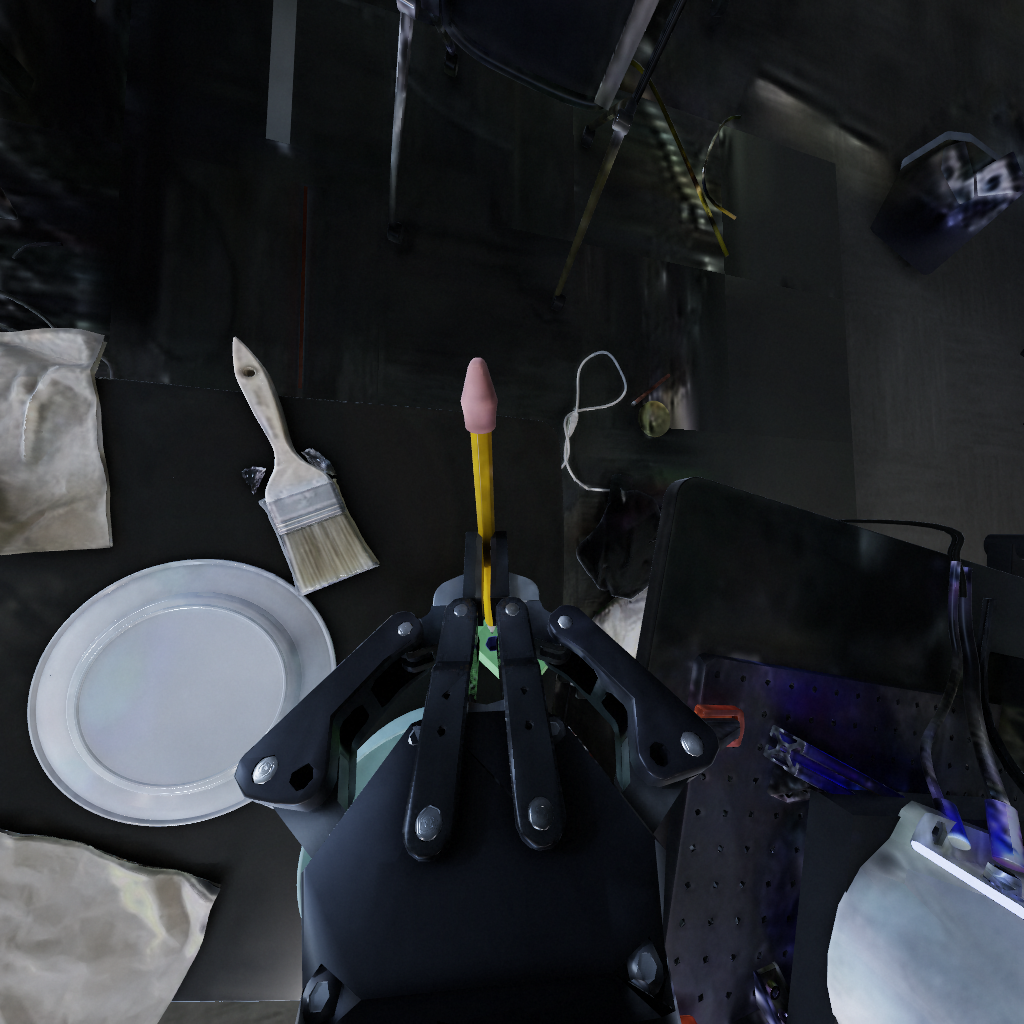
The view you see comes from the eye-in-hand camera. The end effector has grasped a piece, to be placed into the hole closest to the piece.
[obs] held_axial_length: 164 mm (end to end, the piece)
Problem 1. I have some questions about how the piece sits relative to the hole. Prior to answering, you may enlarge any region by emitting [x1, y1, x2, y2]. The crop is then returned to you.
[440, 590, 540, 690]
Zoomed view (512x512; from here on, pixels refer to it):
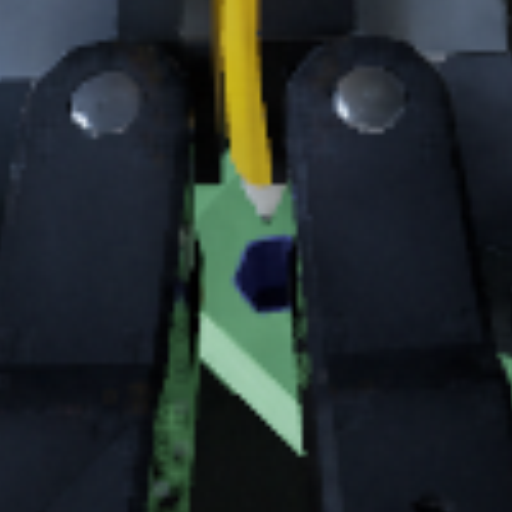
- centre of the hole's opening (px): (272, 274)
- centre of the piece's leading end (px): (267, 222)
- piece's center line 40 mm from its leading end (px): (257, 26)
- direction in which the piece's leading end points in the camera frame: [-0.01, 0.75, 0.66]
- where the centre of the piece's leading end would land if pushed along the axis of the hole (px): (272, 273)

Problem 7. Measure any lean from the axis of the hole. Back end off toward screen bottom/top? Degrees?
Toward screen top, 14°

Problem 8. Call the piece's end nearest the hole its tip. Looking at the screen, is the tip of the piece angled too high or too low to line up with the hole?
Too low

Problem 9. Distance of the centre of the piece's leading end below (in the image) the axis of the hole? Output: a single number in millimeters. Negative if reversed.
-0.1
